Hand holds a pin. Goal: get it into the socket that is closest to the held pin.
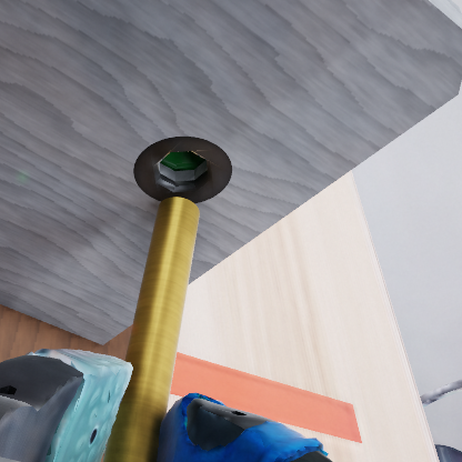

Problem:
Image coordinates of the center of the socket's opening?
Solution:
(183, 171)

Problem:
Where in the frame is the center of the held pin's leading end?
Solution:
(179, 209)

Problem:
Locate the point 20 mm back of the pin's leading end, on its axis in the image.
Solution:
(162, 294)

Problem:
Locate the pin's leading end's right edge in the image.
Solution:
(200, 211)

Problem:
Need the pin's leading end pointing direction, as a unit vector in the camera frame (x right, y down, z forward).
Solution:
[0.17, -0.74, 0.65]

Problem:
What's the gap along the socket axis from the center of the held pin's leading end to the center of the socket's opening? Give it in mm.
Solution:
2.2 mm

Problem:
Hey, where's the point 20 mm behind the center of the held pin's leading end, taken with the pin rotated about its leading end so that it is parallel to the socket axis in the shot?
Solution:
(178, 296)

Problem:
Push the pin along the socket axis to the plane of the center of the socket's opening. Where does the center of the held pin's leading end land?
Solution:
(179, 200)

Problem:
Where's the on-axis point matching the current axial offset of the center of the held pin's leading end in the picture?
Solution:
(183, 180)

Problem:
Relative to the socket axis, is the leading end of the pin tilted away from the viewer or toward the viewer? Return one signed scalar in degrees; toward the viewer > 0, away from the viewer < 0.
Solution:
-1

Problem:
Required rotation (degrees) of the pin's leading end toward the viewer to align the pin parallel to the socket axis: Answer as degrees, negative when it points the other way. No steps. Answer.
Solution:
1

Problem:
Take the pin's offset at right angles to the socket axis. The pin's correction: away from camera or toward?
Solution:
Toward the camera.

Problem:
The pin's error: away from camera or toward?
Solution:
Away from the camera.

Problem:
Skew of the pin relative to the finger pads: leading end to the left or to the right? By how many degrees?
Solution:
1° left

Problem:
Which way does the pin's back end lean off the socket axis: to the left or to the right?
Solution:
left

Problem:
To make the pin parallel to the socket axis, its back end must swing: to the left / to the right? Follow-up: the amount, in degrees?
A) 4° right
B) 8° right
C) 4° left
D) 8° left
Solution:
B

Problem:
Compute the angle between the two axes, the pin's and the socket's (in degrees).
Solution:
8
